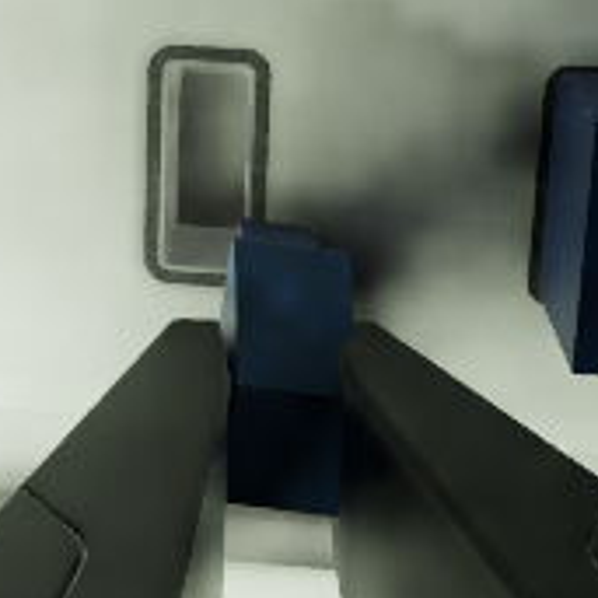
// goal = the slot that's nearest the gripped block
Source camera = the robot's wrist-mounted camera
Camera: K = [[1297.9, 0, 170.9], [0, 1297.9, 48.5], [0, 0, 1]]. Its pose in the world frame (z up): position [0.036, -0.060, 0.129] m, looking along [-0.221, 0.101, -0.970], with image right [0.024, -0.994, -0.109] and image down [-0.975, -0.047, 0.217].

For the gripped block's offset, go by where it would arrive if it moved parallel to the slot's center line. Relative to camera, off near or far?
Far
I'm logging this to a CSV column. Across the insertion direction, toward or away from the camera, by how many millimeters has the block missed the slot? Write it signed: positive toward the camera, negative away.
-12.9
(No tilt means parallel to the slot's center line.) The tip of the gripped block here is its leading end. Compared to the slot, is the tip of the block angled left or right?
Left.
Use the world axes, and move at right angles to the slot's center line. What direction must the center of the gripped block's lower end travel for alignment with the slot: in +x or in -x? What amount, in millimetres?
+x, 13.7 mm
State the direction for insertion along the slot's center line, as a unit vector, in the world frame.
[0.00, 0.00, -1.00]
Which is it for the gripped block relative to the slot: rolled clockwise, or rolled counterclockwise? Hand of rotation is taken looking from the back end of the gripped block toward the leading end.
clockwise
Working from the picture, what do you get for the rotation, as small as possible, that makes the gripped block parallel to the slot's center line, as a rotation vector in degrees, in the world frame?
[-7, -1, 0]
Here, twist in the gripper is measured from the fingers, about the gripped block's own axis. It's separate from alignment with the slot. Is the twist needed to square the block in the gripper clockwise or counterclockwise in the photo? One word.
counterclockwise
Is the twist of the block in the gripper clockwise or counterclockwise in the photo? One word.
clockwise
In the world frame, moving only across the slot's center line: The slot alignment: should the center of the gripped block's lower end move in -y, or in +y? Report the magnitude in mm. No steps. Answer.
+y, 5.7 mm
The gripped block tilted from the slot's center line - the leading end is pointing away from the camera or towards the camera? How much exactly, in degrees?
away, 2°
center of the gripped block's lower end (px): [261, 314]
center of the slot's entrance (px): [206, 169]
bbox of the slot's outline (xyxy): [163, 64, 251, 270]
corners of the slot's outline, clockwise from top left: [168, 64], [251, 68], [243, 270], [163, 265]
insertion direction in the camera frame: [0.11, -0.22, 0.97]
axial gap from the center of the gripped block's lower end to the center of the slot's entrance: 1.0 mm
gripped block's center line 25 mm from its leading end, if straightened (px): [247, 452]
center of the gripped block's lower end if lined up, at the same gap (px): [205, 172]
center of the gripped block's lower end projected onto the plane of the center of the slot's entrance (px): [261, 310]
